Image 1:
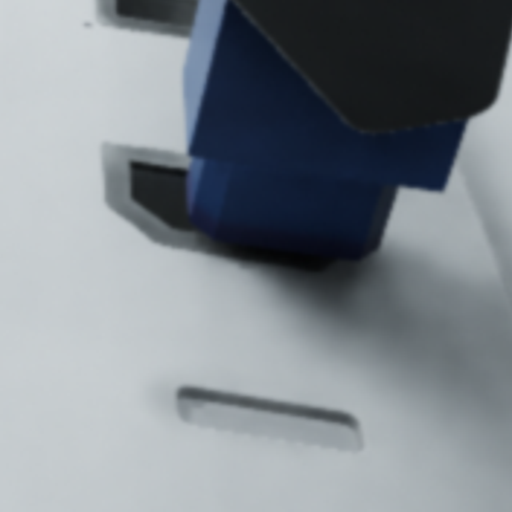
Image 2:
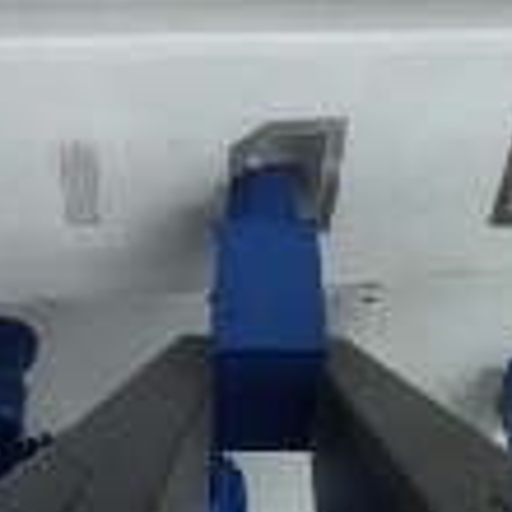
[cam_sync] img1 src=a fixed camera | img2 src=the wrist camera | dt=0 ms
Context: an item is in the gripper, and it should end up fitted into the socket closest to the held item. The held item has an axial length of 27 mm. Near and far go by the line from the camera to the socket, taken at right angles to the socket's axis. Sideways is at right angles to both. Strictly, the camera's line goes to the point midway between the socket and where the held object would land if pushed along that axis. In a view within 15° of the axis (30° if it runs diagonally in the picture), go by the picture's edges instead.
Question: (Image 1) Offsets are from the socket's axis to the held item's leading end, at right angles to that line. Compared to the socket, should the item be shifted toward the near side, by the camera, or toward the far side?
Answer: Toward the far side, 2.1 mm.

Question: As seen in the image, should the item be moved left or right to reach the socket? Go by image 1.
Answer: Left

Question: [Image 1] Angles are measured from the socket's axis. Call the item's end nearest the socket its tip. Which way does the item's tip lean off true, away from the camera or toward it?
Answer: Away
